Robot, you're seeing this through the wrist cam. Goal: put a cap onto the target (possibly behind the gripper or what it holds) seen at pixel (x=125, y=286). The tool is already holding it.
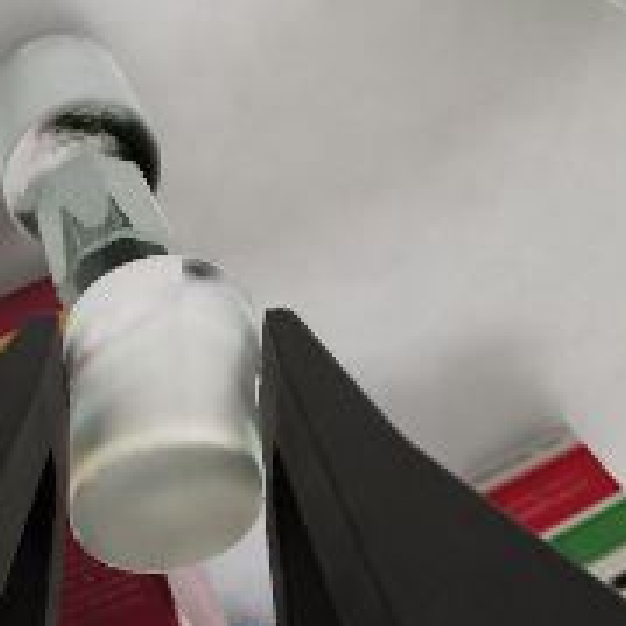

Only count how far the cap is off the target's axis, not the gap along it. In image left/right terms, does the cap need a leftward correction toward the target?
Yes

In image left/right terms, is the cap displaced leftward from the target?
No

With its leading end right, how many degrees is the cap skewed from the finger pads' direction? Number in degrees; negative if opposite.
-1

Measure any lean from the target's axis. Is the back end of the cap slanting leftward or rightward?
It slants leftward.

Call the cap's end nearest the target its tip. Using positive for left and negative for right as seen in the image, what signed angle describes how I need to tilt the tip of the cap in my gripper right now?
11°

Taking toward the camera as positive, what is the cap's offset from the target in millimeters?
3 mm

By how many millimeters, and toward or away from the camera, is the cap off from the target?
3 mm toward the camera.

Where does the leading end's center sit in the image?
(159, 331)

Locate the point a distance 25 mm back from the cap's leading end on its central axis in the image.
(165, 478)

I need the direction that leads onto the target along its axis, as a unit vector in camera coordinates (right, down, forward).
[-0.22, -0.37, 0.90]

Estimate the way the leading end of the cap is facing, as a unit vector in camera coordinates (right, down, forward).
[-0.03, -0.40, 0.92]

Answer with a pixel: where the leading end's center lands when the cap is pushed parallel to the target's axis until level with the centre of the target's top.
(130, 260)

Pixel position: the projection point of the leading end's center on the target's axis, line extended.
(152, 358)
